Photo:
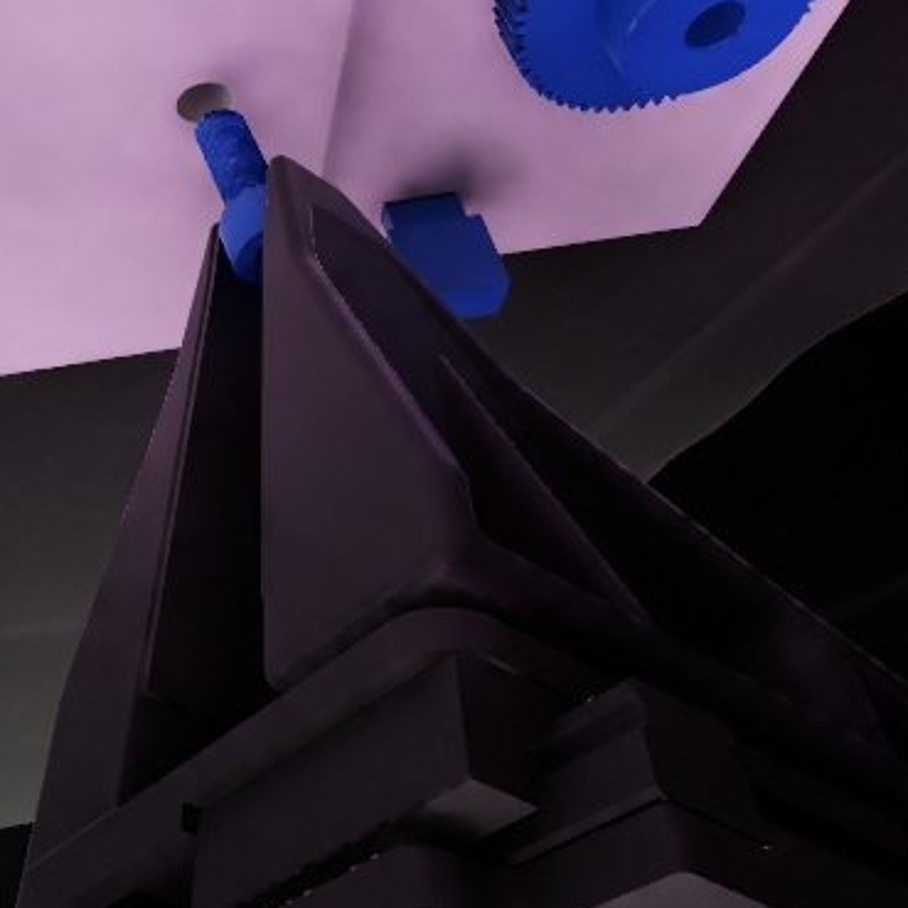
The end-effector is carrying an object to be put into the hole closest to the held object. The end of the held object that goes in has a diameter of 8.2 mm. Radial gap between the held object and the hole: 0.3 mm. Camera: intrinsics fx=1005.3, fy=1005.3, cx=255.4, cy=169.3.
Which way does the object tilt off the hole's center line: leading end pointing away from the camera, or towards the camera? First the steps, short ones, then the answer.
If it were straight, the object would be seen about 48° from end-on
It's seen about 43° from end-on
Its tail end leans 48 - 43 = 5° towards the camera, so its leading end points away from the camera
So: Away

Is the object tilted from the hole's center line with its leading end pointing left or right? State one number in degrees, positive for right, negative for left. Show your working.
Leading end at (219, 127)
20 mm back along its center line: (260, 214)
If it were straight, that would be at (246, 227)
The difference has a component of 16.1 px right
At about 6.95 px/mm, that's 16.1 / 6.95 = 2.3 mm
Its tail end leans asin(2.3 / 20) = 7° that way, so its leading end points left
So: -7
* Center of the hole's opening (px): (205, 104)
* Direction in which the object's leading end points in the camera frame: [-0.32, -0.65, 0.69]
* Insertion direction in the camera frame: [-0.22, -0.75, 0.63]
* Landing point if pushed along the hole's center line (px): (210, 94)
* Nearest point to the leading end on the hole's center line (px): (213, 136)
